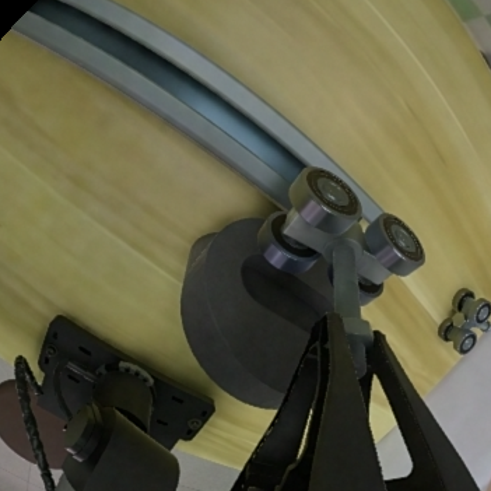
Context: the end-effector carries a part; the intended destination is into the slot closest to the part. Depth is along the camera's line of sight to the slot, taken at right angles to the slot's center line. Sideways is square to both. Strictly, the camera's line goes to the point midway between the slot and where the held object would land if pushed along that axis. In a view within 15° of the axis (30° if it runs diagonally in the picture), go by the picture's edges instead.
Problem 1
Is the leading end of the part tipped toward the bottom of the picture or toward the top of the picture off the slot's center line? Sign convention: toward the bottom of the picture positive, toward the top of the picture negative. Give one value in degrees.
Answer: 8
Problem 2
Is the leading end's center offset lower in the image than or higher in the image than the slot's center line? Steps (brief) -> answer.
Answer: Leading end at [319, 265], slot at [295, 299]
Gap along the axis ≈ 27.1 mm
Pushed straight in, it lands at [289, 286]
Its miss has a component of 14.0 px toward the top of the picture
Scale that way ≈ 1.57 px/mm
Offset = 14.0 / 1.57 = 8.9 mm
Answer: Higher
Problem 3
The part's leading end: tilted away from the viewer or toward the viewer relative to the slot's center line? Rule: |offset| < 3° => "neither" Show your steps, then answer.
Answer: If it were straight, the part would be seen about 58° from end-on
It's seen about 51° from end-on
Its tail end leans 58 - 51 = 7° toward the viewer, so its leading end points away from the viewer
Answer: Away
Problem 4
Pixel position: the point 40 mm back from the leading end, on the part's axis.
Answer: [363, 222]
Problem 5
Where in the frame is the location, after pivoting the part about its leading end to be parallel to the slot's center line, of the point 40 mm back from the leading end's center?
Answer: [373, 229]
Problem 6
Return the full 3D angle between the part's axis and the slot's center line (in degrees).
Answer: 11°
